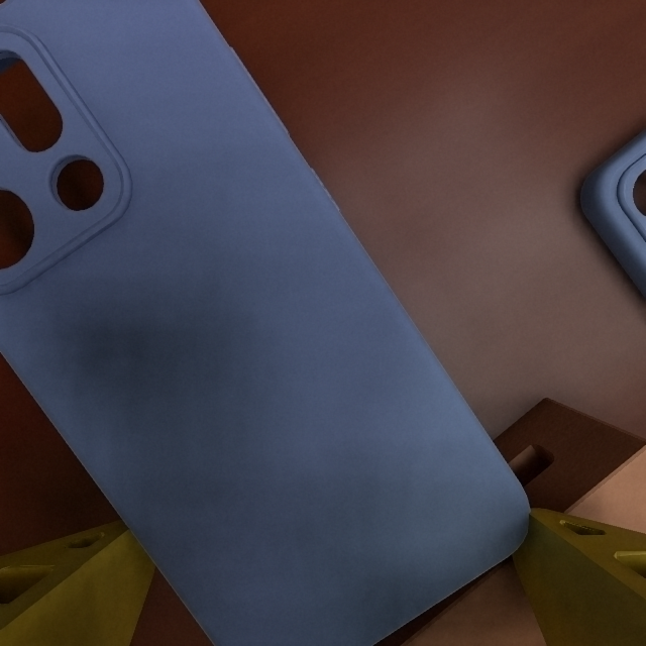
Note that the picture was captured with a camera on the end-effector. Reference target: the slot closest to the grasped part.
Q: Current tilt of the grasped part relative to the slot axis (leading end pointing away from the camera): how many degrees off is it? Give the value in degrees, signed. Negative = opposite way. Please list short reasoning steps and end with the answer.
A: Leading end at x=403, y=610
50 mm back along its center line: x=276, y=427
If it were straight, that would be at x=256, y=443
The difference has a component of 0.1 px away from the camera
At about 1.0 px/mm, that's 0.1 / 1.0 = 0.1 mm
Its rear end leans asin(0.1 / 50) = 0° that way
Answer: 0
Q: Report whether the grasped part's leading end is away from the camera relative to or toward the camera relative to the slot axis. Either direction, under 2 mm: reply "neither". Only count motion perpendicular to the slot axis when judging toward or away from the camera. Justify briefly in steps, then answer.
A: Leading end at x=403, y=610, slot at x=445, y=531
Gap along the axis ≈ 10.7 mm
Pushed straight in, it lands at x=433, y=644
Its miss has a component of 63.9 px toward the camera
Scale that way ≈ 2.96 px/mm
Offset = 63.9 / 2.96 = 21.6 mm
Answer: toward
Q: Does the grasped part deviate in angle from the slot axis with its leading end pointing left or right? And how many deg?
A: left, 6°
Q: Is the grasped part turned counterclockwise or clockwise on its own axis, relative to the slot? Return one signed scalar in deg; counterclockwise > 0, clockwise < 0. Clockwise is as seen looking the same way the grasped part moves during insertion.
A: -1
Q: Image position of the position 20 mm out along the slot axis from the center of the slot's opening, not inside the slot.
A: x=402, y=481
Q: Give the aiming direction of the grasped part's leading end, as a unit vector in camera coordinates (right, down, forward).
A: [0.56, 0.83, 0.05]
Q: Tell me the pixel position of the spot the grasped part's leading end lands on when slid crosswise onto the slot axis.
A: x=422, y=504
